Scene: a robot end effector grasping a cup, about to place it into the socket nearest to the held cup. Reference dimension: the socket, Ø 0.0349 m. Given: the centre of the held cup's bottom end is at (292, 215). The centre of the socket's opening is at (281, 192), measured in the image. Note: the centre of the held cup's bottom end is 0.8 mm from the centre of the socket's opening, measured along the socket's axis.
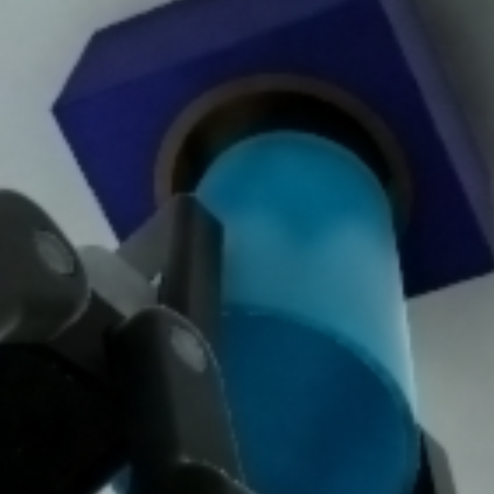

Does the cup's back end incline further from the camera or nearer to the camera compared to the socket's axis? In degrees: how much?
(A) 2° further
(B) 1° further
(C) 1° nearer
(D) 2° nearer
A
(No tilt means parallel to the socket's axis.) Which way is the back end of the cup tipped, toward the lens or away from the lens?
Away from the lens
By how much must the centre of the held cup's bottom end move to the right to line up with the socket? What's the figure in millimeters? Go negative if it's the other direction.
-2.3
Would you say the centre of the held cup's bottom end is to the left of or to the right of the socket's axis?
Right
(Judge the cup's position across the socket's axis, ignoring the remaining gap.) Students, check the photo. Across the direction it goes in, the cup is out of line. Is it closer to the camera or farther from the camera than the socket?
Farther
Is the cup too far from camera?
Yes
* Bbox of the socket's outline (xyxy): [171, 91, 392, 289]
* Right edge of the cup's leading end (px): (390, 234)
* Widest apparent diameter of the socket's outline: 223 px
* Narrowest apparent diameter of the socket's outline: 196 px
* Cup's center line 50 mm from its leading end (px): (255, 427)
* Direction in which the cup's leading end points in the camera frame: [0.15, -0.33, 0.93]
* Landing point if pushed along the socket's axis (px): (292, 213)
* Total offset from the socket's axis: 4.0 mm
